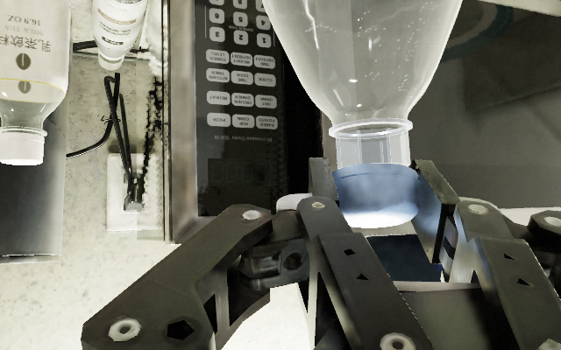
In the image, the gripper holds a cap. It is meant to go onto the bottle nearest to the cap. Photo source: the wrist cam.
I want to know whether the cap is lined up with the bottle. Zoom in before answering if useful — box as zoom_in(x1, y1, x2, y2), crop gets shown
zoom_in(300, 110, 430, 240)
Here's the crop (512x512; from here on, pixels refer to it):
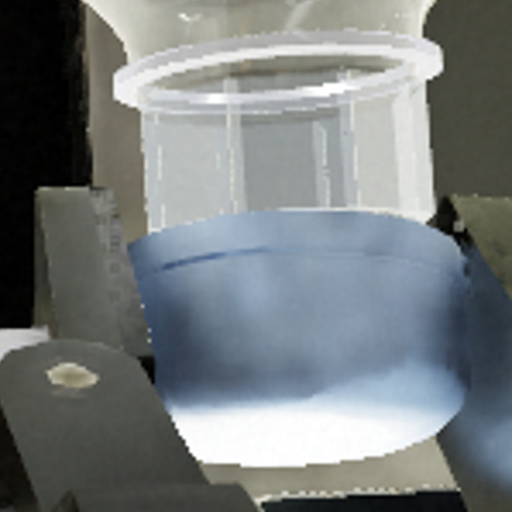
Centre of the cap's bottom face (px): (278, 265)
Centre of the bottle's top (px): (286, 230)
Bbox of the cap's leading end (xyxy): [103, 204, 460, 316]
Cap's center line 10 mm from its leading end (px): (283, 369)
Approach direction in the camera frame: [-0.04, -0.99, 0.12]
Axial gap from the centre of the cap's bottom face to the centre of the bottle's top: 3.1 mm
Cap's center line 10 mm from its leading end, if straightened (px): (285, 373)
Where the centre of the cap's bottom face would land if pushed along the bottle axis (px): (276, 231)
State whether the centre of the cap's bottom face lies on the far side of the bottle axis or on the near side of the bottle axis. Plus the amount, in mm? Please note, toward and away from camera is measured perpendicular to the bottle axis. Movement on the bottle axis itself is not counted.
Hard to tell from this view: probably between 7.0 mm to the near side and 5.0 mm to the far side. A closer look or another angle would help.
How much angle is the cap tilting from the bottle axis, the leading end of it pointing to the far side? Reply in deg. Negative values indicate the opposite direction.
12
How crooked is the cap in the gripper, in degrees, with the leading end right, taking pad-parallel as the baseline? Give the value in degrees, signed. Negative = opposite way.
0
